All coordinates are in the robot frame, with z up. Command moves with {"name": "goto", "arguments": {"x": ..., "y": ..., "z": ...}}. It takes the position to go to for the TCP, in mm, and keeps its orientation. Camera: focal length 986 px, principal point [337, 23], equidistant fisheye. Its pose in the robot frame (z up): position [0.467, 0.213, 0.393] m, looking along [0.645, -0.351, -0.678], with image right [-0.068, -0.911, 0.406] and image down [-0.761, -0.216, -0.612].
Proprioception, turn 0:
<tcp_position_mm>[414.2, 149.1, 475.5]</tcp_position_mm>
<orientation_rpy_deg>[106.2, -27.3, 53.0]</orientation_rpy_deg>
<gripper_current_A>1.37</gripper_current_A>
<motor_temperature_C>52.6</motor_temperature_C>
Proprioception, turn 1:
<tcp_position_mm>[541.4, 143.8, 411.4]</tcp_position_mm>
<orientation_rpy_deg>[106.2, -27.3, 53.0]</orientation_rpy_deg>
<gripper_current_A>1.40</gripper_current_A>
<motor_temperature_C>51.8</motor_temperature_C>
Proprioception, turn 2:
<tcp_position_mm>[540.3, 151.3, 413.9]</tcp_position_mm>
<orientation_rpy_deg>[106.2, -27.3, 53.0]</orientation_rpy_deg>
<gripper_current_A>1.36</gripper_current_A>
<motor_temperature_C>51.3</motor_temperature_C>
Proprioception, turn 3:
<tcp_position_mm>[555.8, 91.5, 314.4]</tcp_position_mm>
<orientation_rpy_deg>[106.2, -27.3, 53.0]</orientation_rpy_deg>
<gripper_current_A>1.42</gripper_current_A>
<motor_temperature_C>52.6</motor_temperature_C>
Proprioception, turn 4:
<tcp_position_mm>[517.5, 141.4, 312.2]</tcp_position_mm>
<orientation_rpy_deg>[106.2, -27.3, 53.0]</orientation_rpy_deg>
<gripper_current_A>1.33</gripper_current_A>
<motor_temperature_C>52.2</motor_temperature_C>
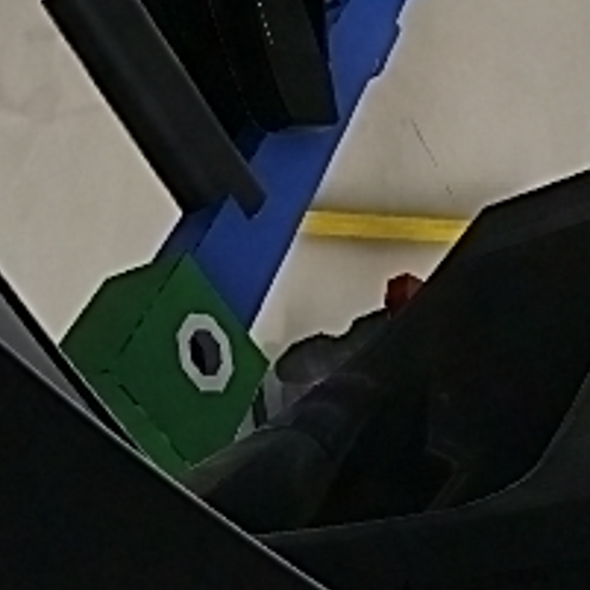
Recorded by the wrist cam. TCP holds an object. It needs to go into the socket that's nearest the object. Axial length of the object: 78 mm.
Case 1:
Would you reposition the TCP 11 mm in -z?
{"name": "goto", "arguments": {"x": 517.5, "y": 141.4, "z": 301.2}}
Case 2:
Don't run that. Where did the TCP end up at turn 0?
[414.2, 149.1, 475.5]
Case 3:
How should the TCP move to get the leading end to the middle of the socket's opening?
{"name": "goto", "arguments": {"x": 523.2, "y": 148.2, "z": 302.3}}
